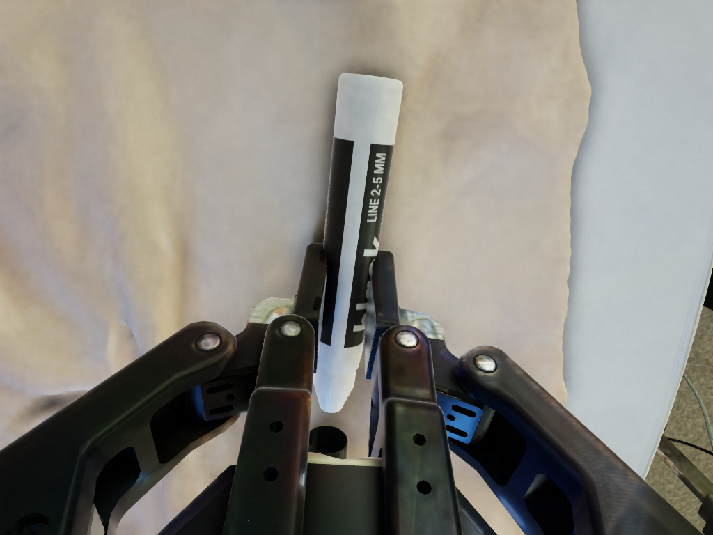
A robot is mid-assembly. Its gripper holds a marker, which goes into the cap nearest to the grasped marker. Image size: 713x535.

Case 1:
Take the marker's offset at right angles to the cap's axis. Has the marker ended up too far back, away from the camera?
No
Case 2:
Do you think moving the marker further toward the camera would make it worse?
Yes
